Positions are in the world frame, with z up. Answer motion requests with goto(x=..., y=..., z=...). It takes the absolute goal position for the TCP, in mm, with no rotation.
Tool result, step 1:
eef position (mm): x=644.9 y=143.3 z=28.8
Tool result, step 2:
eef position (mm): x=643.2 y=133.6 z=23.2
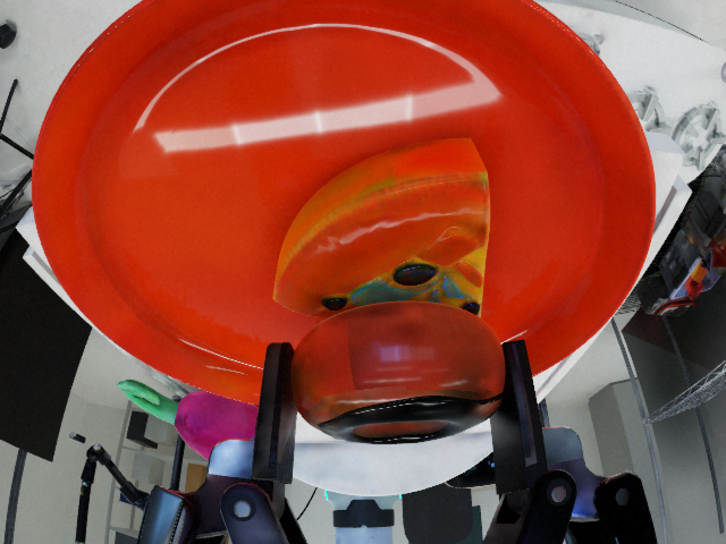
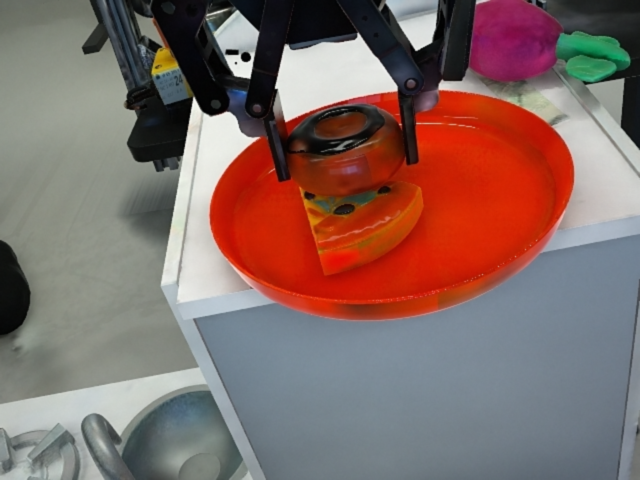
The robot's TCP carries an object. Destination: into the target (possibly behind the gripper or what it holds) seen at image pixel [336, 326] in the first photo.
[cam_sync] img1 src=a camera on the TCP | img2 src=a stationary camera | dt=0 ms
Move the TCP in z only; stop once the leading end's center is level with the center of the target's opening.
goto(x=643.2, y=133.6, z=19.9)
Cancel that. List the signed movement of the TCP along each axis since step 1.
x=-1.7 y=-9.7 z=-5.6
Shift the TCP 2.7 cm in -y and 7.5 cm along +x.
goto(x=718.2, y=106.6, z=23.2)
